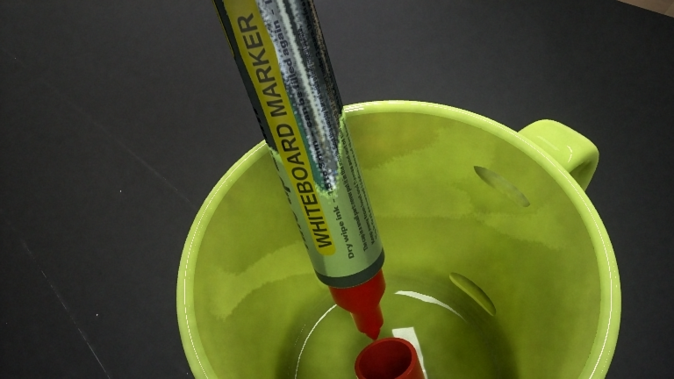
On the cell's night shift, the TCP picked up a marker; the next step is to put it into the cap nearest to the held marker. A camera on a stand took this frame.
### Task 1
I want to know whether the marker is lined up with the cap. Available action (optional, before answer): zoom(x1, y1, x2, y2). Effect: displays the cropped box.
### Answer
zoom(300, 219, 460, 379)
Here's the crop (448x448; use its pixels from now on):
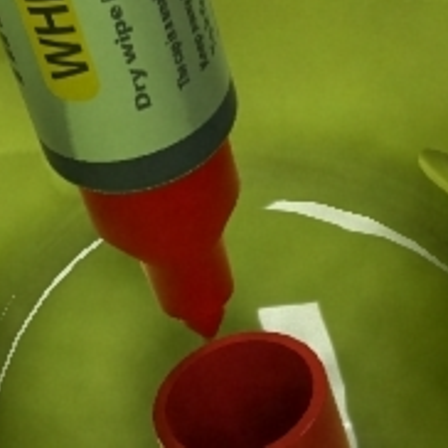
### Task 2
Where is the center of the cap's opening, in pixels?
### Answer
(238, 395)
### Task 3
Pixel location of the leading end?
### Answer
(210, 335)
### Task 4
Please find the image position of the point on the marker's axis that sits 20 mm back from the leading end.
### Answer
(160, 182)
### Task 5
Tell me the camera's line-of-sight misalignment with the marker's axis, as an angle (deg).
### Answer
44
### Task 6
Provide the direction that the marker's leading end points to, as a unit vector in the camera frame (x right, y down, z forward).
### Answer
[0.27, 0.84, 0.48]
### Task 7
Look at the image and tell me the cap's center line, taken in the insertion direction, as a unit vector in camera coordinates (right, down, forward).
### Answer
[0.31, 0.87, 0.38]
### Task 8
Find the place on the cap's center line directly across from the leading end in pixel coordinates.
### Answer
(218, 343)
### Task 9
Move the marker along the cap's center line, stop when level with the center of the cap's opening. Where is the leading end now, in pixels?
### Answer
(229, 386)
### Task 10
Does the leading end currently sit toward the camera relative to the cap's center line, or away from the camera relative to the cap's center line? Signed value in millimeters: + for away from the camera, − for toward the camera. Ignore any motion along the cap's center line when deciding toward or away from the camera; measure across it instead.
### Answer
2
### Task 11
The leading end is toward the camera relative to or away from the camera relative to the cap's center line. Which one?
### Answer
away
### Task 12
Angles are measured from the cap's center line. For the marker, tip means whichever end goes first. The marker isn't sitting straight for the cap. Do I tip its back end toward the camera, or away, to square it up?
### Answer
Away
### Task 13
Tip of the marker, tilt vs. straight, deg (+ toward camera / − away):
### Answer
-6°
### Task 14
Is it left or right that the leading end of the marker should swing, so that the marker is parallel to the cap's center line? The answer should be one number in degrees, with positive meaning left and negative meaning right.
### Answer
-2
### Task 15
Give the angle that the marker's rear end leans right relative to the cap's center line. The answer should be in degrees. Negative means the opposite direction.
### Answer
2
